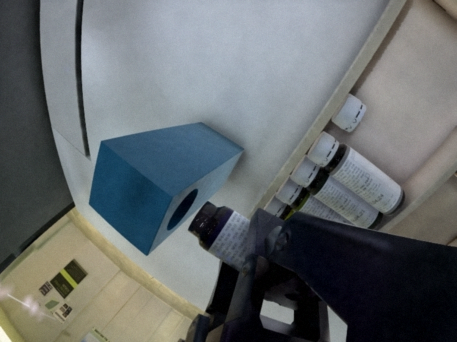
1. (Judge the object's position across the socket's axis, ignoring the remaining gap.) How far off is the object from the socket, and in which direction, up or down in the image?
1.9 mm up
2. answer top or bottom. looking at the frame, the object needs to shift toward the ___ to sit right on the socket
bottom
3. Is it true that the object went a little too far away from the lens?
No
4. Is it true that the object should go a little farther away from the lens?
Yes
